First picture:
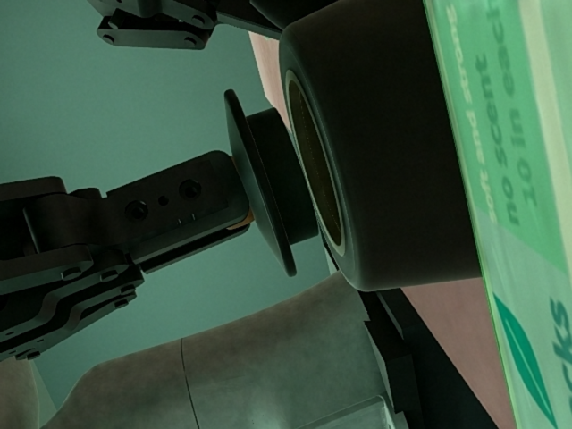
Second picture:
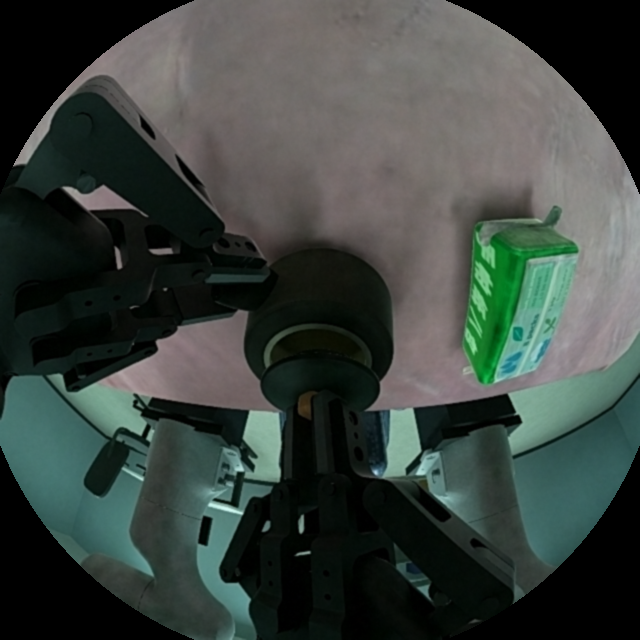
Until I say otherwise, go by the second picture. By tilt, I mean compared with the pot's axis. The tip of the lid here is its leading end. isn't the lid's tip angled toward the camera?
yes
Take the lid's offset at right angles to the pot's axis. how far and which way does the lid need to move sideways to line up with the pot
2.2 mm left
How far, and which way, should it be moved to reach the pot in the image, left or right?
2.2 mm left
